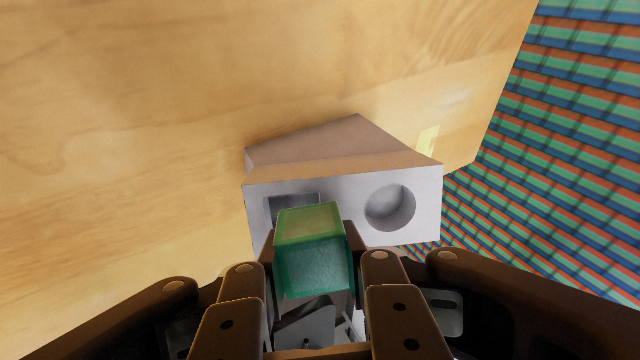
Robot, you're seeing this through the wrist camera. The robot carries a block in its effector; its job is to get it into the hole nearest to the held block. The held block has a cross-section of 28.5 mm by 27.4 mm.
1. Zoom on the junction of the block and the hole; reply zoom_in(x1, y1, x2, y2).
zoom_in(220, 160, 380, 320)
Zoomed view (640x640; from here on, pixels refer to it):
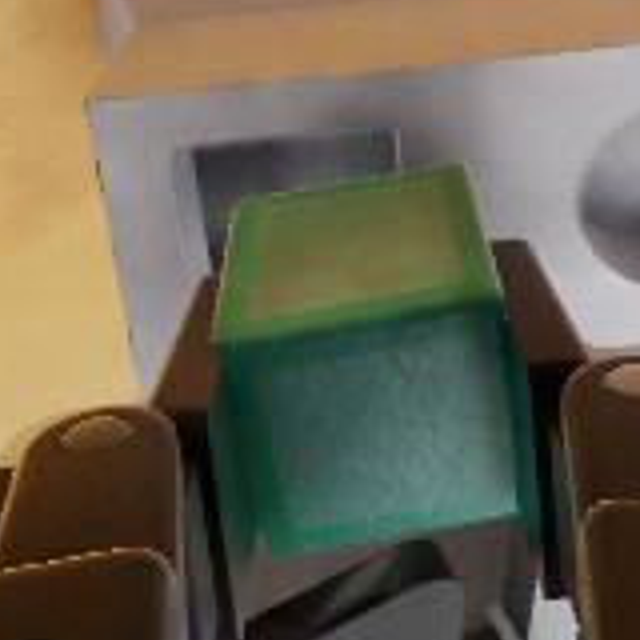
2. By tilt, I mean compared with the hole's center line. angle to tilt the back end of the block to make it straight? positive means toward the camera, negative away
+5°
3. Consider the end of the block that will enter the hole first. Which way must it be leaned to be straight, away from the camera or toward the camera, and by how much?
Away from the camera, 5°
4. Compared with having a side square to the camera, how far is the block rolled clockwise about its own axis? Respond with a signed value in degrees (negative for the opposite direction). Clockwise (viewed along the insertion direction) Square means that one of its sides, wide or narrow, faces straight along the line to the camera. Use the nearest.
-6
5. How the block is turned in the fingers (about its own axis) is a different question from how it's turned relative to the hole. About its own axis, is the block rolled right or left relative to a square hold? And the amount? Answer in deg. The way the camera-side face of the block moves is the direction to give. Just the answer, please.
left, 5°
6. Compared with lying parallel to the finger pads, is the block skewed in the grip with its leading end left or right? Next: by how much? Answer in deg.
0°
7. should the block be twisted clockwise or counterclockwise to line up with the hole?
clockwise
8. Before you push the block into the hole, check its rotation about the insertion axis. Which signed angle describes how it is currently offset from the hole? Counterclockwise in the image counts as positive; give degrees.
+4°
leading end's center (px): (367, 274)
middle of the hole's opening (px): (296, 236)
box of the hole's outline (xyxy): [167, 123, 416, 342]
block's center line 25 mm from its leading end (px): (377, 408)
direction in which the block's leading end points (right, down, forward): [-0.07, -0.37, 0.93]
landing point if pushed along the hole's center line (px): (364, 234)
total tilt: 5°
